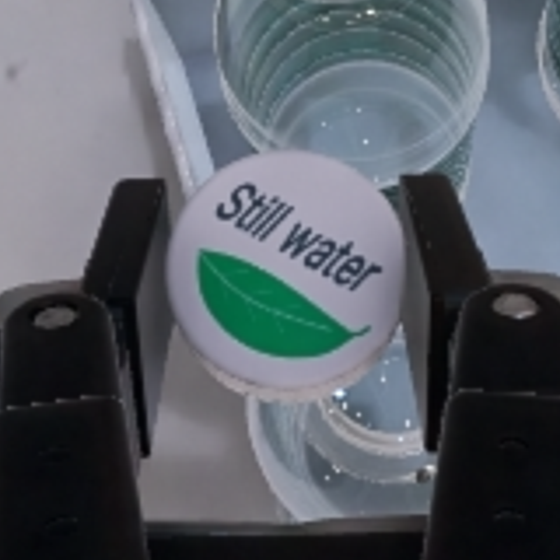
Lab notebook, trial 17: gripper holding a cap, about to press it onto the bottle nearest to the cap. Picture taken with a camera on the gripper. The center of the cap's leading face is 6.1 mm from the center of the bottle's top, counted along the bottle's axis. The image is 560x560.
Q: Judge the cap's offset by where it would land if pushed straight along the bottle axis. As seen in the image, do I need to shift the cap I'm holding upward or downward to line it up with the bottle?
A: downward
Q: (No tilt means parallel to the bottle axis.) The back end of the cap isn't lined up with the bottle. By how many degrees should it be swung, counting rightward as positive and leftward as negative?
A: -5°
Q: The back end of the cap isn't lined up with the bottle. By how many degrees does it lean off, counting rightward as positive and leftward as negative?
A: +5°
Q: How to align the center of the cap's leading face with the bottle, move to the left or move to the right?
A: right
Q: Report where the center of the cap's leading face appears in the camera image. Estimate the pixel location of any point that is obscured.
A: [288, 287]
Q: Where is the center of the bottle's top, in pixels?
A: [393, 358]
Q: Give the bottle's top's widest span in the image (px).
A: 178 px
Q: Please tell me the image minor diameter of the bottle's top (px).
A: 174 px
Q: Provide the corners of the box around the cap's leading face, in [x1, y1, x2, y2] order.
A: [173, 175, 404, 402]
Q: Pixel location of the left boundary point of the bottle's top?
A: [304, 360]
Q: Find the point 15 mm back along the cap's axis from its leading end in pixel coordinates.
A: [287, 266]
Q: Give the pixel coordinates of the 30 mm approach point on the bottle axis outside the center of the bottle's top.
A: [392, 323]
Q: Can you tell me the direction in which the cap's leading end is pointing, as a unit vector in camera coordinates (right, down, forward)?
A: [0.07, 0.21, 0.98]
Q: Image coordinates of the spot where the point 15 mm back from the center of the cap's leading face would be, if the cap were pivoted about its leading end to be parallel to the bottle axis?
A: [276, 264]
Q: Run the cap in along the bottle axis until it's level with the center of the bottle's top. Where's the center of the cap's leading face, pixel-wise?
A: [292, 295]
